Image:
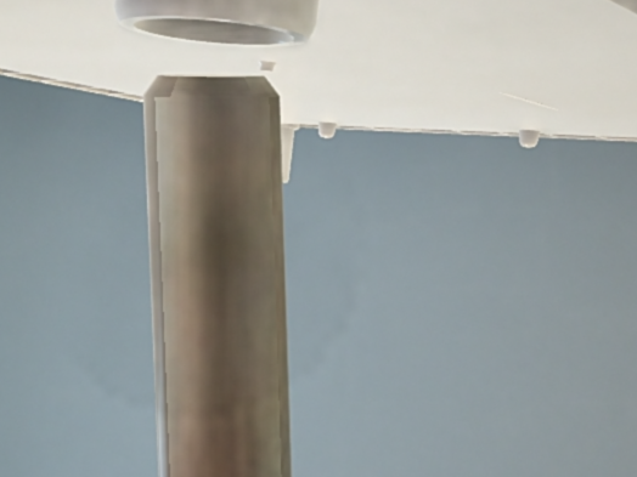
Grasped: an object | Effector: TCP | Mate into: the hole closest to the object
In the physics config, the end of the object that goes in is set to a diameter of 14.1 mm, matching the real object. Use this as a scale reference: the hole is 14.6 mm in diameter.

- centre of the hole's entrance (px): (213, 32)
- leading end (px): (210, 71)
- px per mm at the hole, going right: 10.1
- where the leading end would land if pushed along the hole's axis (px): (213, 34)
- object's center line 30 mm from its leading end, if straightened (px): (182, 367)
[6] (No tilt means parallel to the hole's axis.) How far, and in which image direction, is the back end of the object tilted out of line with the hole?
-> 6° to the right
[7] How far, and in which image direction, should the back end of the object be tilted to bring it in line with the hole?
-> 6° to the left
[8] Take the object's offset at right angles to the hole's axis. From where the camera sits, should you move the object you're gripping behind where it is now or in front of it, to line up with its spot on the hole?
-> In front
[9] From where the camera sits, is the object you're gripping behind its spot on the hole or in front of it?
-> Behind
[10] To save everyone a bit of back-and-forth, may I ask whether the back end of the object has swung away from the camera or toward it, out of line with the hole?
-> Away
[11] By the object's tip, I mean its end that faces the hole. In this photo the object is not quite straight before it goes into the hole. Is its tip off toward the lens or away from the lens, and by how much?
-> Toward the lens, 12°
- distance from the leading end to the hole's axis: 1.8 mm
